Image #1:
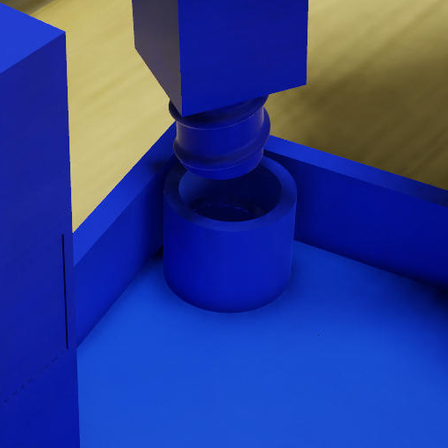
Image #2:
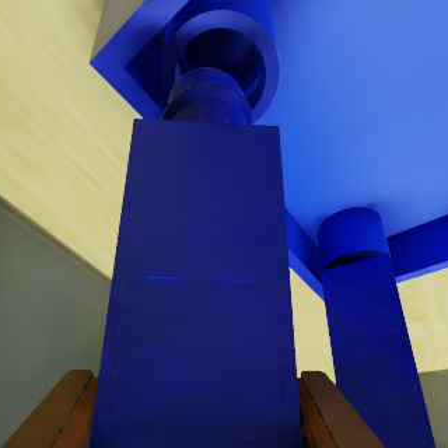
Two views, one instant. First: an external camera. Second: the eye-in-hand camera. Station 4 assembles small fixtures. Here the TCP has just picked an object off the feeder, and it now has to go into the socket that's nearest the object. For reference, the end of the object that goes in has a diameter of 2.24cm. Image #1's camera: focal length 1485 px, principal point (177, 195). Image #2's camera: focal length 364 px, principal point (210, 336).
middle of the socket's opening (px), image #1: (230, 189)
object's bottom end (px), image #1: (219, 153)
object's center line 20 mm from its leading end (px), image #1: (218, 84)
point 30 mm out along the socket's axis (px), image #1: (235, 83)
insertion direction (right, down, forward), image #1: [-0.01, 0.78, 0.62]
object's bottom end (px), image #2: (206, 106)
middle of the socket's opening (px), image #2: (220, 81)
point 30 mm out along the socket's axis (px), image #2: (220, 159)
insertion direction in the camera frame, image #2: [0.01, -0.91, 0.42]
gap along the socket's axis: 8.3 mm
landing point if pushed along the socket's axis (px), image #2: (206, 86)
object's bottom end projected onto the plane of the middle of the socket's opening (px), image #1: (218, 181)
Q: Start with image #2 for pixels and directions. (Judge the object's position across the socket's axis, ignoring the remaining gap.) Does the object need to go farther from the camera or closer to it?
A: Closer to the camera, by 1.4 mm.
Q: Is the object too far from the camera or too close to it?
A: Too far from the camera, by 1.4 mm.
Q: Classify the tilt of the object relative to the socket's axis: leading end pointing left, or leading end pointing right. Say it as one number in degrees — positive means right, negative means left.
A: 0
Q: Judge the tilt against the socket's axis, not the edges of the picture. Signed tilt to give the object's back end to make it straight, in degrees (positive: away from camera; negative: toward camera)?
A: -3°
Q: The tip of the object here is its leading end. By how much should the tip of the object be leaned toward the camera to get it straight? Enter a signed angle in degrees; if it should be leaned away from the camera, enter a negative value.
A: -3°
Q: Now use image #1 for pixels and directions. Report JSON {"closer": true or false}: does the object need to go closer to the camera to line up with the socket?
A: {"closer": true}
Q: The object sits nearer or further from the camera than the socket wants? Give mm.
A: Further, 2.6 mm.
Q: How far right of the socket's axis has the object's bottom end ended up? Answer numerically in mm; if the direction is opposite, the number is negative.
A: -2.9
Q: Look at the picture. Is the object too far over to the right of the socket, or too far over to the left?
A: left
